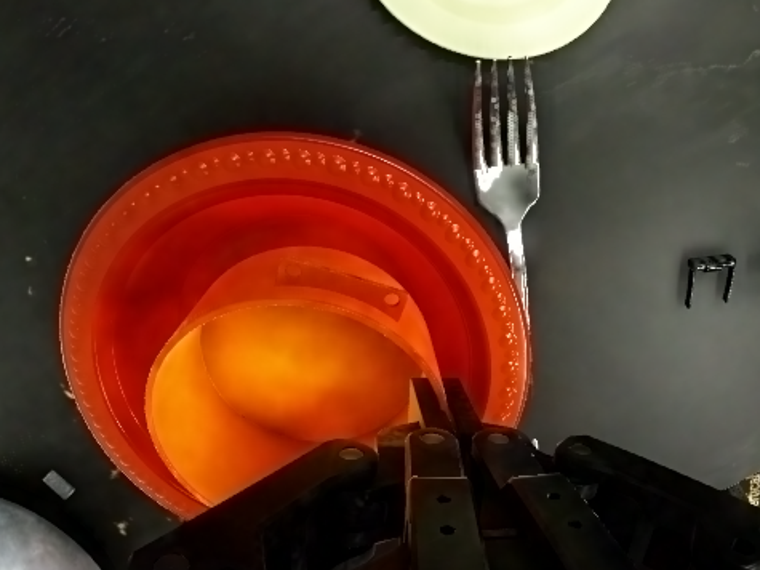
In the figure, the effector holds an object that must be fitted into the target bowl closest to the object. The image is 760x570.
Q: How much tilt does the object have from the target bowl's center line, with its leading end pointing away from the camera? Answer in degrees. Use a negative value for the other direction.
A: -4
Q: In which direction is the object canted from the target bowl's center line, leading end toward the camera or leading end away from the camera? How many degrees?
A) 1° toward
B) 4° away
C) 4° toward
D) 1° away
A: C
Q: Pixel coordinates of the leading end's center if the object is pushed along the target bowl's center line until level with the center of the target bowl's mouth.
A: (313, 345)
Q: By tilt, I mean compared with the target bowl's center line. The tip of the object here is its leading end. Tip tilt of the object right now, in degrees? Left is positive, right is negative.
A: +2°
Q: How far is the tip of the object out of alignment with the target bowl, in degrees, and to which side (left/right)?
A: 2 degrees, left
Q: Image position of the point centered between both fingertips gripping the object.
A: (432, 408)
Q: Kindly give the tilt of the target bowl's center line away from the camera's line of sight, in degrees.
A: 33°
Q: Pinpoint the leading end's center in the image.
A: (311, 353)
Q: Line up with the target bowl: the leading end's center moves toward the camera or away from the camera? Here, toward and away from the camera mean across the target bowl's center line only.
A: Away
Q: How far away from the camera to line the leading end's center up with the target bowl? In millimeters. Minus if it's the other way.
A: 16
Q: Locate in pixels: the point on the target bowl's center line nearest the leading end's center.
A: (274, 385)
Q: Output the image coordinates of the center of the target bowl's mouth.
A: (277, 377)
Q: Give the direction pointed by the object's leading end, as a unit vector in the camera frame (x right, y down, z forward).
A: [0.11, -0.57, 0.81]
